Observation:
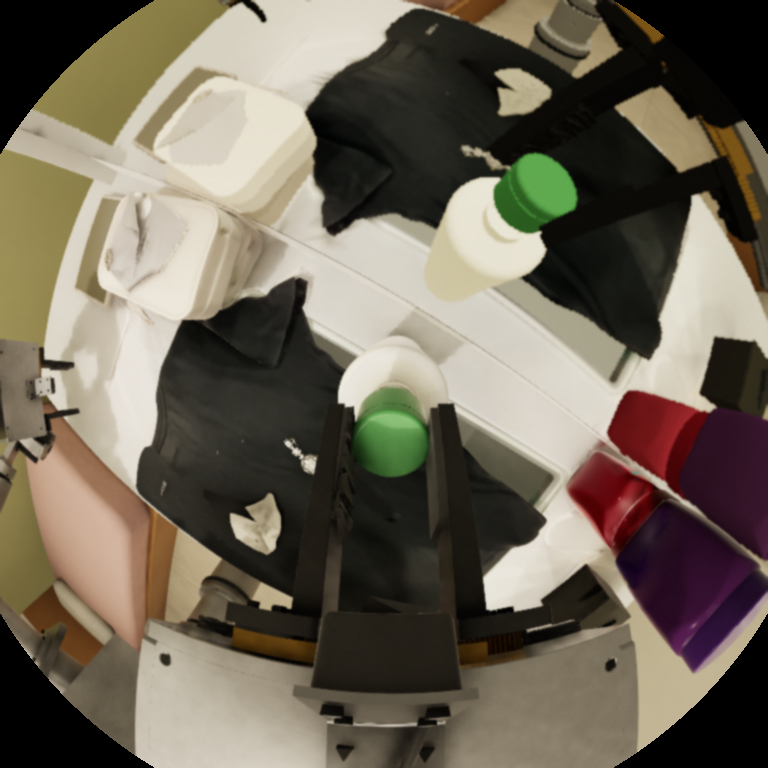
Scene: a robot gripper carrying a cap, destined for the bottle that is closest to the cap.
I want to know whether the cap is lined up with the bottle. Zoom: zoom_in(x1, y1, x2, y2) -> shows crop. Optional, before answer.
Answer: zoom_in(350, 340, 470, 460)
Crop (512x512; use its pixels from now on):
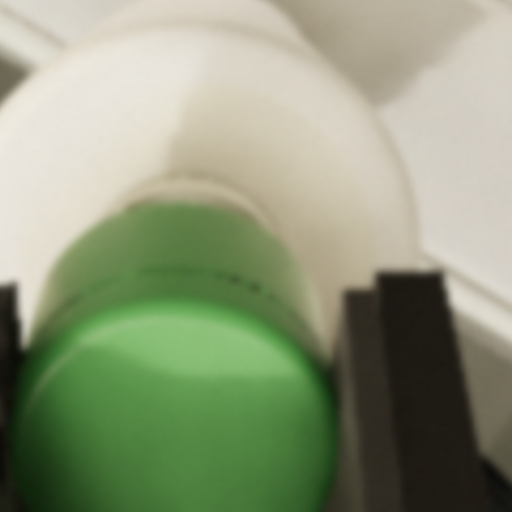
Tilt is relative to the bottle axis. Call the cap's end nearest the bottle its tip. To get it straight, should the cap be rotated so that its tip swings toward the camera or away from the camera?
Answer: Away from the camera
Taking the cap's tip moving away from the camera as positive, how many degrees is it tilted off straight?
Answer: -10°
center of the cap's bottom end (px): (177, 334)
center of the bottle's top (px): (184, 292)
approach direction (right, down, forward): [0.04, -0.18, 0.98]
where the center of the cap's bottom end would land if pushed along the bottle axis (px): (180, 290)
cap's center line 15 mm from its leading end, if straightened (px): (174, 378)
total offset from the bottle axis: 0 mm
